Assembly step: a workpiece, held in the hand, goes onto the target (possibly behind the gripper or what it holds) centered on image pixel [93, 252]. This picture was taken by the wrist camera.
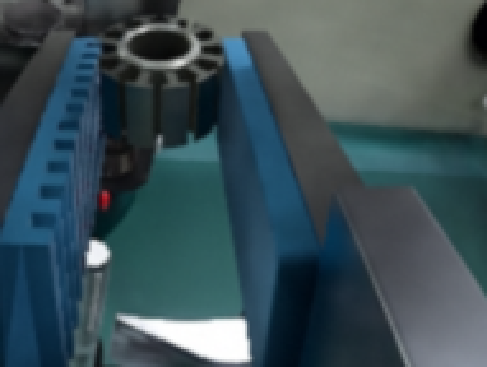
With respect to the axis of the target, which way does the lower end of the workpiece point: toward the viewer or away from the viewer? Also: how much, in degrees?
4° toward
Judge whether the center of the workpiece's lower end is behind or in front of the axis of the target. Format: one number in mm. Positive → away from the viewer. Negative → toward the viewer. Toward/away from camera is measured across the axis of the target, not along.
-2.9
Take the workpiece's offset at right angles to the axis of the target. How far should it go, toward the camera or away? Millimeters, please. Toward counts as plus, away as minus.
-2.9 mm
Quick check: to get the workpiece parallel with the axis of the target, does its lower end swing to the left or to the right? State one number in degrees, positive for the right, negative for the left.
-9
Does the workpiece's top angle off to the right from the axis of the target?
No
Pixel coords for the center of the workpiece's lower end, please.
(158, 112)
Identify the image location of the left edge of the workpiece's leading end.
(96, 109)
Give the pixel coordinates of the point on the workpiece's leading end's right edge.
(221, 116)
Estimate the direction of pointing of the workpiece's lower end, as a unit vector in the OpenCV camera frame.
[0.00, 0.73, 0.68]
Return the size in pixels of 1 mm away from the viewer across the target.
4.3
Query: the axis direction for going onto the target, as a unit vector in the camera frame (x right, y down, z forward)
[-0.15, 0.67, 0.73]
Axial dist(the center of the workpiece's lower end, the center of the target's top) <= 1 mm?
No
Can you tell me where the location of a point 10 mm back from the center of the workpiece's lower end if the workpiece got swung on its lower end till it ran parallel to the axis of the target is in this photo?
(170, 56)
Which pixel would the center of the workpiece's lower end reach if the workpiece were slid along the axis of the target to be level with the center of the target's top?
(125, 270)
